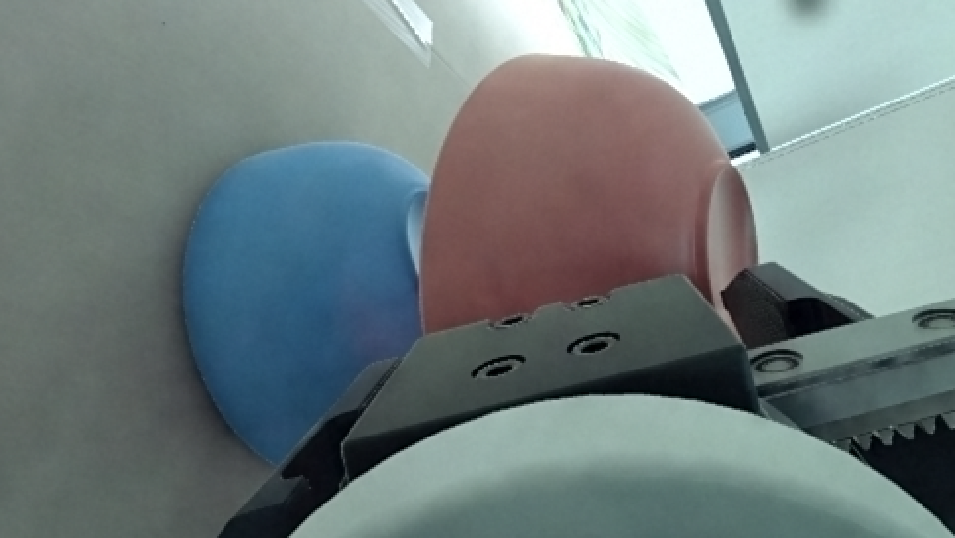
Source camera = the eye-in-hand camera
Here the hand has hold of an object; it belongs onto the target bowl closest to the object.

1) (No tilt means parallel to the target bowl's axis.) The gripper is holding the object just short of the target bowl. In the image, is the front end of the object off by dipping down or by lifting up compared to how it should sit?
up
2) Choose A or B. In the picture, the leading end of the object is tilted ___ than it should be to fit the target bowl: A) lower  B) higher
B
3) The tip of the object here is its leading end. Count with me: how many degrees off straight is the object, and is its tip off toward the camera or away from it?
16 degrees, away from the camera.
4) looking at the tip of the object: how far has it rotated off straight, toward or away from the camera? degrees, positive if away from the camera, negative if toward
+16°
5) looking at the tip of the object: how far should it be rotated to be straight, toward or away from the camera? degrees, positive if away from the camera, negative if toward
-16°
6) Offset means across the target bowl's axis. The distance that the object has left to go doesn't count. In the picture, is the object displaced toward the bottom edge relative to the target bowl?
Yes
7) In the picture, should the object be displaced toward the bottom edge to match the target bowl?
No
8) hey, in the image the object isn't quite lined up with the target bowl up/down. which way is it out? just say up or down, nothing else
down
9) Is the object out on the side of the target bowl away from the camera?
No
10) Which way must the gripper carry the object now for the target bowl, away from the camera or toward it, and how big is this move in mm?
Away from the camera, 27 mm.
